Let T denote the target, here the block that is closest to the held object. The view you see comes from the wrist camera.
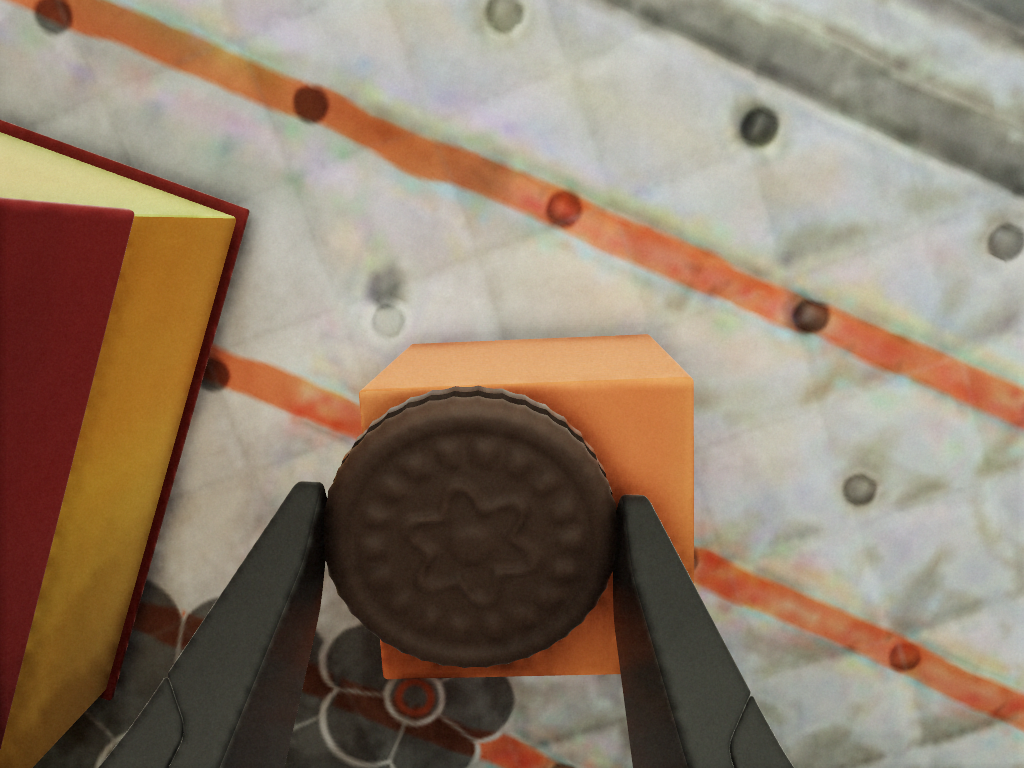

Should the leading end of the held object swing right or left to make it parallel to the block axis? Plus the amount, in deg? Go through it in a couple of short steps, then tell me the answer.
Leading end at x=472, y=517
10 mm back along its center line: x=470, y=546
If it were straight, that would be at x=467, y=540
The difference has a component of 4.1 px right
At about 6.32 px/mm, that's 4.1 / 6.32 = 0.6 mm
Its rear end leans asin(0.6 / 10) = 3° that way, so its leading end points left
Final answer: right, 3°
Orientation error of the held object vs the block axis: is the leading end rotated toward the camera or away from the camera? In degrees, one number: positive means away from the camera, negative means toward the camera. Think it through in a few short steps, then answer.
If it were straight, the held object would be seen about 22° from end-on
It's seen about 27° from end-on
Its rear end leans 27 - 22 = 5° away from the camera, so its leading end points toward the camera
Final answer: -5
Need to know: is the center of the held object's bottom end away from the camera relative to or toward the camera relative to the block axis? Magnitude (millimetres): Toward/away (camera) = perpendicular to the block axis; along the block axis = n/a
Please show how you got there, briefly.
Leading end at x=472, y=517, block at x=531, y=536
Gap along the axis ≈ 7.9 mm
Pushed straight on, it lands at x=476, y=501
Its miss has a component of 27.6 px toward the camera
Scale that way ≈ 5.22 px/mm
Offset = 27.6 / 5.22 = 5.3 mm
Final answer: toward, 5.3 mm
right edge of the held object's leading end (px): x=611, y=531
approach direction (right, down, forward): [0.04, -0.20, 0.98]
